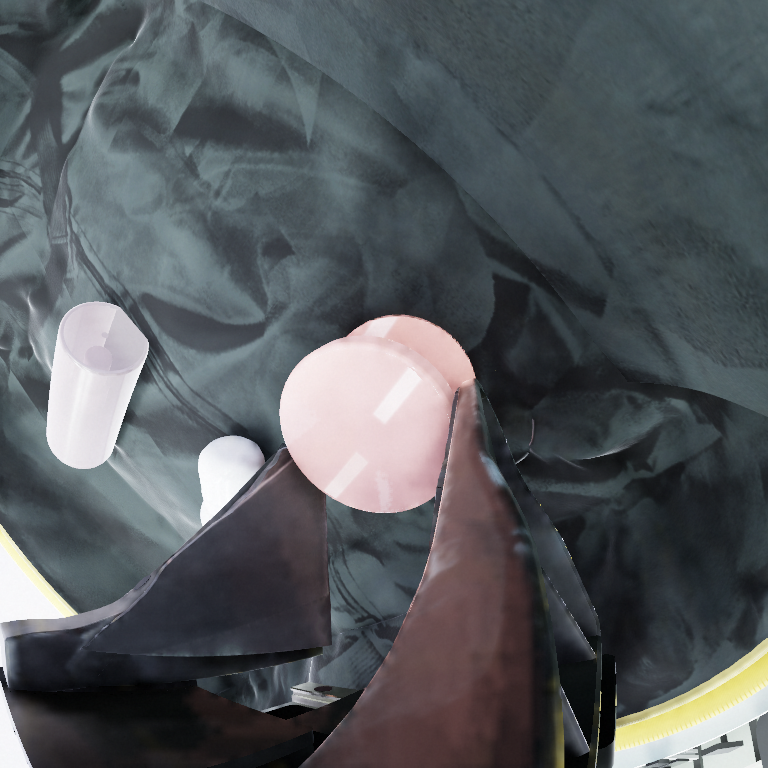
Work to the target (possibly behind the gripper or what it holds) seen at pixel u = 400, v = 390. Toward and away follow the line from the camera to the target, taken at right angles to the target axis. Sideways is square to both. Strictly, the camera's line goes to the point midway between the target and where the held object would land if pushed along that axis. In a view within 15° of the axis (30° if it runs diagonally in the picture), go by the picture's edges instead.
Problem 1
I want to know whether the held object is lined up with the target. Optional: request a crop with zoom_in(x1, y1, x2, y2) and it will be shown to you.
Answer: zoom_in(260, 290, 550, 580)
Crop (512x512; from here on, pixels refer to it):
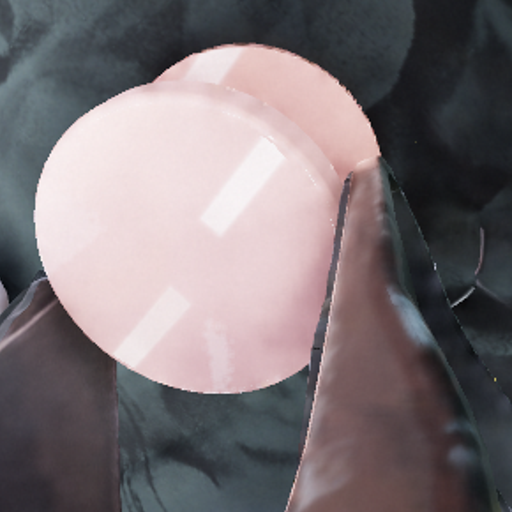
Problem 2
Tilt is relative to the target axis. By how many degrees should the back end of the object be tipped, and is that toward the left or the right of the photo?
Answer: 5°, toward the right.
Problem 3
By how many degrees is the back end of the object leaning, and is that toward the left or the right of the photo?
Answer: 5°, toward the left.
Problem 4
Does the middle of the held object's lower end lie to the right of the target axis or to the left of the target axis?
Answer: left
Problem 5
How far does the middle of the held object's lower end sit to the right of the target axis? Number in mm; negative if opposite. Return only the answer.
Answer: -3
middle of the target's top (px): [248, 177]
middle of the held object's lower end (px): [195, 239]
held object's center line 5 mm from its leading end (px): [185, 252]
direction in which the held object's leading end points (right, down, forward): [0.31, -0.34, 0.89]
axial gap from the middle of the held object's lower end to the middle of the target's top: 30 mm
